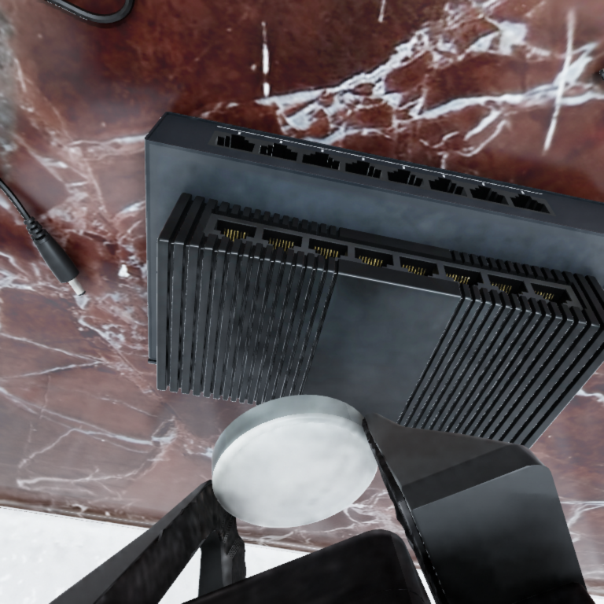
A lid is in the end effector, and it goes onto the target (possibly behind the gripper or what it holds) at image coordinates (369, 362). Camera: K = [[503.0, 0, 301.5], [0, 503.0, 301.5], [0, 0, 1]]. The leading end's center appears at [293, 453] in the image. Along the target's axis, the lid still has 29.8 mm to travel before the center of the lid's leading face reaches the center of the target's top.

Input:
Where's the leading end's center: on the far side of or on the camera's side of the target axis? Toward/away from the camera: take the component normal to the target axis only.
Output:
far side
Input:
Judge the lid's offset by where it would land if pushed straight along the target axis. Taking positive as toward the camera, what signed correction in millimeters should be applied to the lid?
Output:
+9.2 mm
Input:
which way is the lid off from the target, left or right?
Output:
left
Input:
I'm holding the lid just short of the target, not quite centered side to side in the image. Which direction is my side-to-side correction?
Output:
Rightward.
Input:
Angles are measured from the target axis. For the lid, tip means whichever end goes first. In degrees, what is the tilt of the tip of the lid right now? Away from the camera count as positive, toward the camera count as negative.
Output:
+7°
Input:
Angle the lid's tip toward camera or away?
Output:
toward
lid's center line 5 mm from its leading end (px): [296, 467]
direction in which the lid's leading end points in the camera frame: [-0.18, -0.53, 0.83]
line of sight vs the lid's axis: 50°
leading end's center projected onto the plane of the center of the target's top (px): [300, 378]
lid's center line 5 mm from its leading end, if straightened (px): [291, 468]
